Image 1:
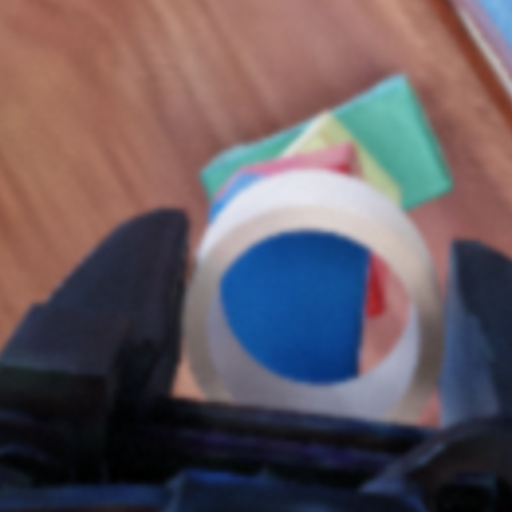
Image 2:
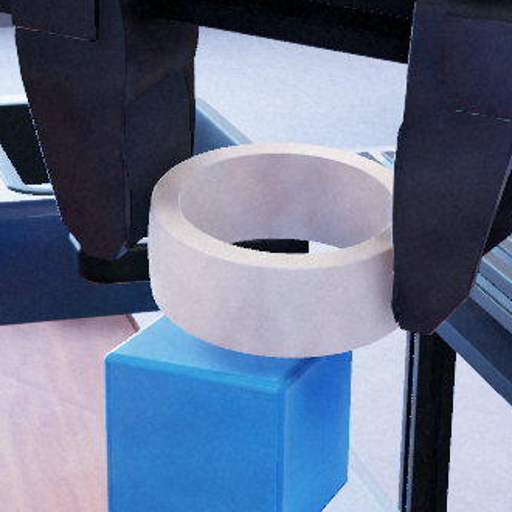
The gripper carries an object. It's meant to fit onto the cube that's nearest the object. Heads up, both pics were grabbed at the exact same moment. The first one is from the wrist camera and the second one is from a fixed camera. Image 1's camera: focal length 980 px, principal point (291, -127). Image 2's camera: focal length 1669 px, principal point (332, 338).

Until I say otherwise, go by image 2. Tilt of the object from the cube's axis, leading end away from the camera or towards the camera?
away
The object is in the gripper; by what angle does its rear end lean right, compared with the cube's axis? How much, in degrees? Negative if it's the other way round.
1
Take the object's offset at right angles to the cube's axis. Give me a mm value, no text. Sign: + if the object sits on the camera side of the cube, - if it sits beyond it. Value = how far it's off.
-2.4
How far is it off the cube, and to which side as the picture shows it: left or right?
7.6 mm to the right
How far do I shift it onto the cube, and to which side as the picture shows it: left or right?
7.6 mm to the left
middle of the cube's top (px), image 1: (281, 302)
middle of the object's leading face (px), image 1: (315, 289)
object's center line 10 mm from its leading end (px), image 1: (313, 318)
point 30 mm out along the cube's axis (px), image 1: (255, 370)
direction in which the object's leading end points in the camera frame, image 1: [0.05, -0.04, 1.00]
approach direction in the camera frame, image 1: [0.12, 0.11, 0.99]
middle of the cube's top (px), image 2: (232, 334)
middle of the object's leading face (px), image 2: (283, 288)
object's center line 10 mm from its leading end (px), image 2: (285, 229)
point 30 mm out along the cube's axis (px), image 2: (234, 141)
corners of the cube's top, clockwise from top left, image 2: (99, 353), (190, 290), (356, 317), (281, 385)
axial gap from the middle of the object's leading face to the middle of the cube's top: 0.0067 m
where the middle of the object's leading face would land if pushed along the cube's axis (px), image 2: (282, 329)
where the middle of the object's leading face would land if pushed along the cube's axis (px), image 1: (318, 277)
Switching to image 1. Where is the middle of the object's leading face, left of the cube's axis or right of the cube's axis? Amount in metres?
0.0047 m right
